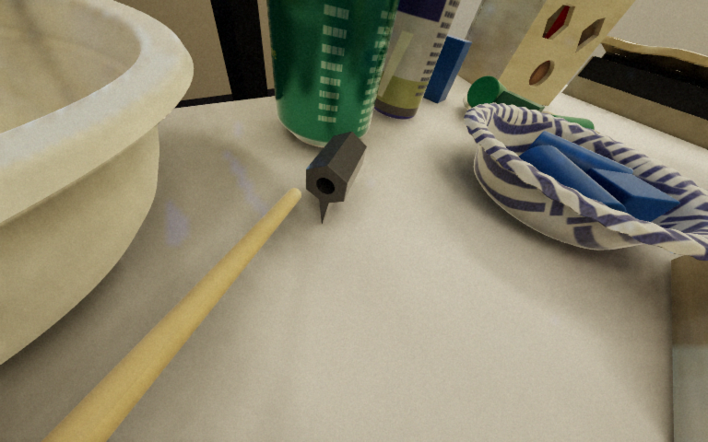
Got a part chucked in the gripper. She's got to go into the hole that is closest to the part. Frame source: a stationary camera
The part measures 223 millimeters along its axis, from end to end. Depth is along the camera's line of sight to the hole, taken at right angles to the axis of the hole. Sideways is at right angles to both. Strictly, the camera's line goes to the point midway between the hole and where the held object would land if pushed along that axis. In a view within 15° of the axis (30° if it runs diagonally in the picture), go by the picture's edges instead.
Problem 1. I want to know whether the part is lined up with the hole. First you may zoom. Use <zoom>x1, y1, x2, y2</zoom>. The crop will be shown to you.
<zoom>240, 100, 370, 230</zoom>
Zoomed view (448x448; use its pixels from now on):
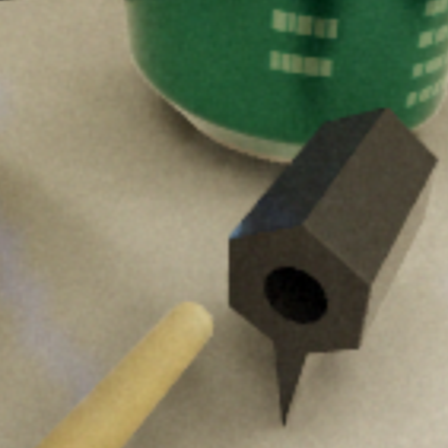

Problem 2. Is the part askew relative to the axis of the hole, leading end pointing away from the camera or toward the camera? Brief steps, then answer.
If it were straight, the part would be seen about 49° from end-on
It's seen about 33° from end-on
Its rear end leans 49 - 33 = 16° toward the camera, so its leading end points away from the camera
So: away
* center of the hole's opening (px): (295, 296)
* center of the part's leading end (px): (192, 321)
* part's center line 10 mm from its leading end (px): (151, 367)
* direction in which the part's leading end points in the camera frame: [0.12, -0.52, 0.85]
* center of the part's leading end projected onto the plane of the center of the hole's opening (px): (246, 252)
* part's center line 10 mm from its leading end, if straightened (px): (140, 388)
